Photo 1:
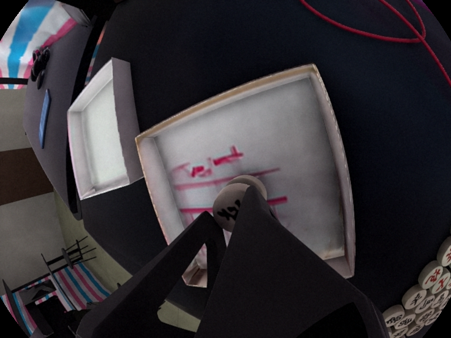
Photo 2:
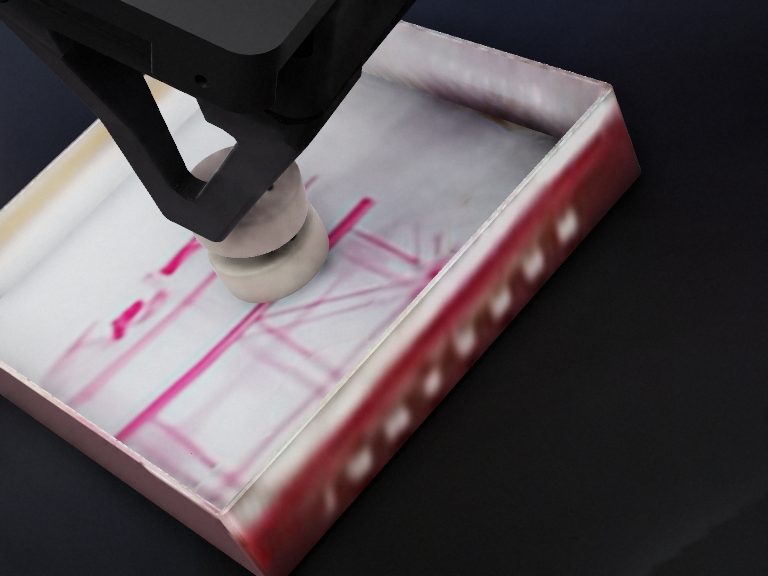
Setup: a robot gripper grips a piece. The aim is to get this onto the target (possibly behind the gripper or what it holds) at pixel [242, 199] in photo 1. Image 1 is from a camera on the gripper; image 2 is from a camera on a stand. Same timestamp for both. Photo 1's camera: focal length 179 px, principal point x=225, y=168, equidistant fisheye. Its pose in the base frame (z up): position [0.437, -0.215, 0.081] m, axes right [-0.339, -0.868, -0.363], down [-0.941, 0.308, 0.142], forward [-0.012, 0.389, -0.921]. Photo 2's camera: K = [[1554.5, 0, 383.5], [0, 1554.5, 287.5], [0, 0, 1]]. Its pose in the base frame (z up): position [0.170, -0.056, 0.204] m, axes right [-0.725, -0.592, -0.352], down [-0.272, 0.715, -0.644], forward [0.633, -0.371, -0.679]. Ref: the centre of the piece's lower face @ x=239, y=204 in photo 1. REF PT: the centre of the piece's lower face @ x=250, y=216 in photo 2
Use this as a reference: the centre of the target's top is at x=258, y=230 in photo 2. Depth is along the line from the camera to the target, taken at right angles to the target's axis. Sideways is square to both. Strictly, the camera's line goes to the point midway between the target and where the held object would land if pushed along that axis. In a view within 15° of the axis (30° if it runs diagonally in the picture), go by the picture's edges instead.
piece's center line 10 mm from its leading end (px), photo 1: x=237, y=213
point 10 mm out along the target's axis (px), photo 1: x=237, y=205
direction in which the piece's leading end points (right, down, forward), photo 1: [0.18, -0.27, 0.95]
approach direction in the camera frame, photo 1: [0.36, -0.14, 0.92]
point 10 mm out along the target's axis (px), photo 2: x=240, y=200
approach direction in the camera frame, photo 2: [0.35, 0.64, 0.68]
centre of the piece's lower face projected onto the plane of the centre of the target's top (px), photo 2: x=260, y=233
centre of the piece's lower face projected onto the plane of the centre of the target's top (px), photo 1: x=242, y=201

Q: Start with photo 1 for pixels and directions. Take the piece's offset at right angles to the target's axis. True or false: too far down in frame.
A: True

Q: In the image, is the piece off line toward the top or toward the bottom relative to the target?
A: Toward the bottom

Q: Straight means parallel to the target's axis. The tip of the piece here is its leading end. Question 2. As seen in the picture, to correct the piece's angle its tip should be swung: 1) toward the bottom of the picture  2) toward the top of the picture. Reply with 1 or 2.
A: 1

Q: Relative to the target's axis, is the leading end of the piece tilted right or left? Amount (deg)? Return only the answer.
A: left, 11°

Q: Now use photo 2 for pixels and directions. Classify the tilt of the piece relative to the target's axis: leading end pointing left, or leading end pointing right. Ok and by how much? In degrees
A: left, 12°

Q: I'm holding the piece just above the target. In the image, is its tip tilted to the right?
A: No
